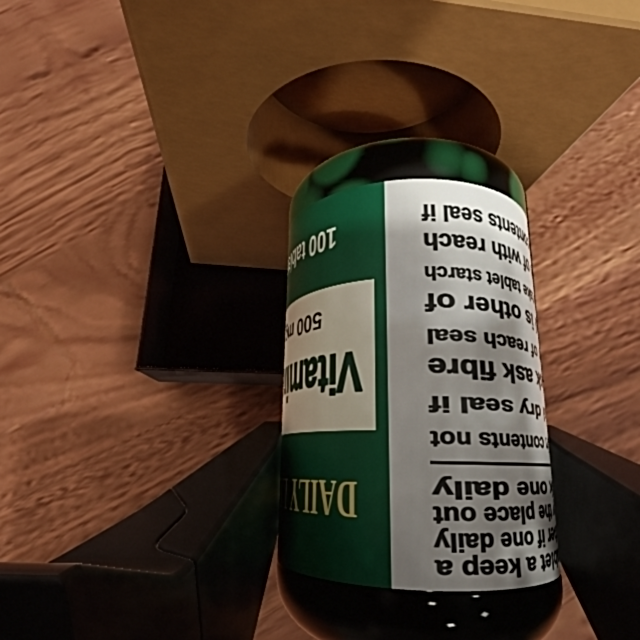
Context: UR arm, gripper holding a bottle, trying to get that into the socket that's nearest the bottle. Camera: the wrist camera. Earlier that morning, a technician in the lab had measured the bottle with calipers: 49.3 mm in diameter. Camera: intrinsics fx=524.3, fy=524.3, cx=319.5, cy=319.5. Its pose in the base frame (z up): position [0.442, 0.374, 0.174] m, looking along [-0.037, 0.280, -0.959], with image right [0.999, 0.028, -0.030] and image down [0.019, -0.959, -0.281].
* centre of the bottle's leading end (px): (402, 193)
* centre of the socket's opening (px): (370, 153)
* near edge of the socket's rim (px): (365, 60)
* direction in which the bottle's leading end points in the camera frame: [0.02, -0.96, 0.27]
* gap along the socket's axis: 3 mm
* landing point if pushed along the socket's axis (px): (402, 180)
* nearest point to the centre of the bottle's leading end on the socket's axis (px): (370, 167)
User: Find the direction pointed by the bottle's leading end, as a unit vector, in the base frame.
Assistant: [-0.01, 1.00, 0.01]
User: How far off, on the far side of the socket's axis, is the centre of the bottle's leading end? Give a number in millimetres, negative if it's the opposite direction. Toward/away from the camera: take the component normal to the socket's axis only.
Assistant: 11
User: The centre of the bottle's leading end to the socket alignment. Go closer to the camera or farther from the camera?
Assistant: closer
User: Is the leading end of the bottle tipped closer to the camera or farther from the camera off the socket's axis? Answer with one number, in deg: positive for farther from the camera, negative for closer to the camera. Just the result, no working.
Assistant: -0.9
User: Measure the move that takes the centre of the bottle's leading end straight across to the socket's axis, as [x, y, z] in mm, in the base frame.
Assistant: [-7.6, 0.0, 10.3]
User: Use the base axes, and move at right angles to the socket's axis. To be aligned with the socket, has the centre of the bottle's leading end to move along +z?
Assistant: yes
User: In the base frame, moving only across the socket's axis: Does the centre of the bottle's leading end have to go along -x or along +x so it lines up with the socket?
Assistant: -x
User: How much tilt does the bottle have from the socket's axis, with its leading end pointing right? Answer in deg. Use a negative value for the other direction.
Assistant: -0.5
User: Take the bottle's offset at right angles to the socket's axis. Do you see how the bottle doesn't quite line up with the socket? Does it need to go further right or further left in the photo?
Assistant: It needs to go further left.
